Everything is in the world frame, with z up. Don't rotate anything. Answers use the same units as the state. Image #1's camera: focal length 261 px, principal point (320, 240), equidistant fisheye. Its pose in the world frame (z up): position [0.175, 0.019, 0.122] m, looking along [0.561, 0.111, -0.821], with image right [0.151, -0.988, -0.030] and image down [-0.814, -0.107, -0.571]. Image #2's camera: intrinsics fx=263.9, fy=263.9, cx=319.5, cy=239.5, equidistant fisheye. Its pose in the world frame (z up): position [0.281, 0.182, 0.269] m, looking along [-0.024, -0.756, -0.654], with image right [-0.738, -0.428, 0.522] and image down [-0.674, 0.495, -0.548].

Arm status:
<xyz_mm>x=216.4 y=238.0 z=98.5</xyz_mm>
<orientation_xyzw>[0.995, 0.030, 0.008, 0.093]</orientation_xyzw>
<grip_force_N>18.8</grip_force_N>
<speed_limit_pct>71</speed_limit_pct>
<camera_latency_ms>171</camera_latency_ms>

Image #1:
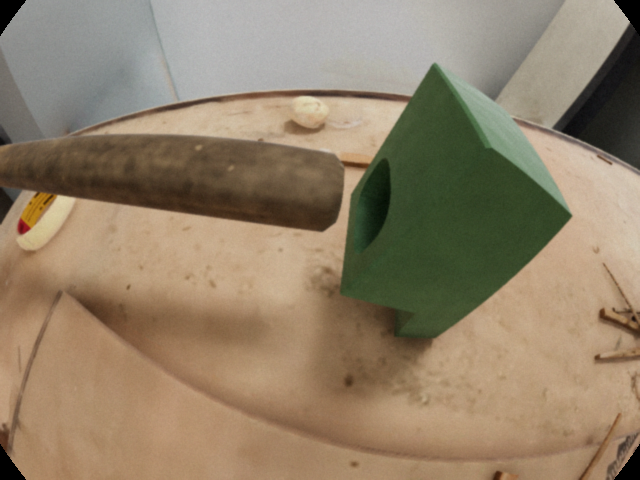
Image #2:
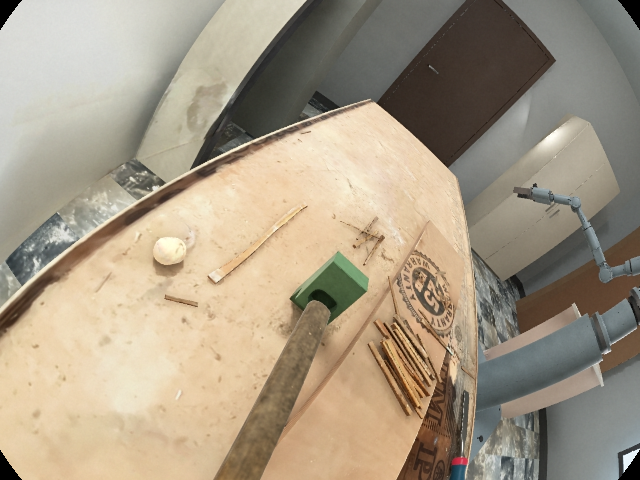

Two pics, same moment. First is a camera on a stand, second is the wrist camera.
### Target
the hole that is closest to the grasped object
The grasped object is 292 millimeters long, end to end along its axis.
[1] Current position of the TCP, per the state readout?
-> x=216.4 y=238.0 z=98.5

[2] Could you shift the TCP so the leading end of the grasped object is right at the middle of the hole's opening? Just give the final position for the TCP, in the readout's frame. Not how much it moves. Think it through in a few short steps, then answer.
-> Now at x=216.4 y=238.0 z=98.5
Move by x=-0.1 y=-9.7 z=-3.1
x: 216.4 - 0.1 = 216.3
y: 238.0 - 9.7 = 228.3
z: 98.5 - 3.1 = 95.4
So: x=216.3 y=228.3 z=95.4

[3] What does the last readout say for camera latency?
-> 171 ms
